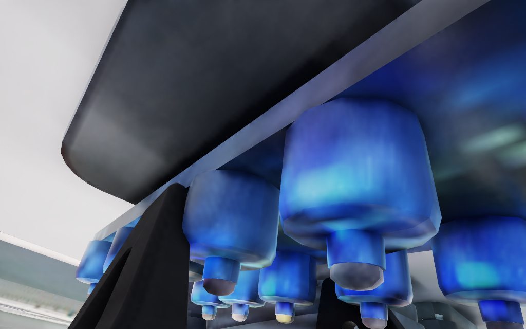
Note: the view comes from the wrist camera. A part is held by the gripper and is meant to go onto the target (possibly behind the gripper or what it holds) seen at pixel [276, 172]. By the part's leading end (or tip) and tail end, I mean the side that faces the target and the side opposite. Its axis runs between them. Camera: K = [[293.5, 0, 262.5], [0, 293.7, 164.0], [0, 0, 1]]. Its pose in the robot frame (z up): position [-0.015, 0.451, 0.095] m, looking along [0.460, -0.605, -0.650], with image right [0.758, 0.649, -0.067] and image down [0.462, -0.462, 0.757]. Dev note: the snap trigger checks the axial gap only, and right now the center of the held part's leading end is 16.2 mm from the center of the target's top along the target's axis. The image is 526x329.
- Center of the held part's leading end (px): [276, 215]
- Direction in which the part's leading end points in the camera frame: [0.12, -0.85, 0.52]
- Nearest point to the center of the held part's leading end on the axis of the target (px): [274, 215]
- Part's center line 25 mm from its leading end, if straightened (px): [272, 306]
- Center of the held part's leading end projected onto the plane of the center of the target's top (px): [277, 172]
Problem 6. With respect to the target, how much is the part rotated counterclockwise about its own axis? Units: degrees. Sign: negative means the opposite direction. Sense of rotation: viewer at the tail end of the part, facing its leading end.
0
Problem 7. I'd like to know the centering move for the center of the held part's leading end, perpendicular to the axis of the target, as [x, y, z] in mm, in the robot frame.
[-0.3, -0.5, 0.0]
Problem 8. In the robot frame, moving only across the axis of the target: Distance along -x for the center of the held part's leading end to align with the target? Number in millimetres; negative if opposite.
0.3
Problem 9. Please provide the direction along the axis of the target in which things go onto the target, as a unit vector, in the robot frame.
[0.00, 0.00, -1.00]
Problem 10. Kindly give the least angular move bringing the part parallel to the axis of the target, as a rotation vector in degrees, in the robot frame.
[-9, -4, 0]
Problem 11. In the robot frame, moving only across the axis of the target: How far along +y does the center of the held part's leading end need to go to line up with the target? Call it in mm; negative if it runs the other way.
-0.5
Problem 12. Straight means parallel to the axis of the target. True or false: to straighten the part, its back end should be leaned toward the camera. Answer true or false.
true
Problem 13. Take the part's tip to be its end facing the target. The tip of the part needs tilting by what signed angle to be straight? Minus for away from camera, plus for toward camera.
-9°
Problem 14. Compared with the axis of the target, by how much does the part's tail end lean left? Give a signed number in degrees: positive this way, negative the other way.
3
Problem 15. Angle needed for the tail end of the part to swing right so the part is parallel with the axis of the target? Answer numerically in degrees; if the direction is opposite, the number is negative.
3
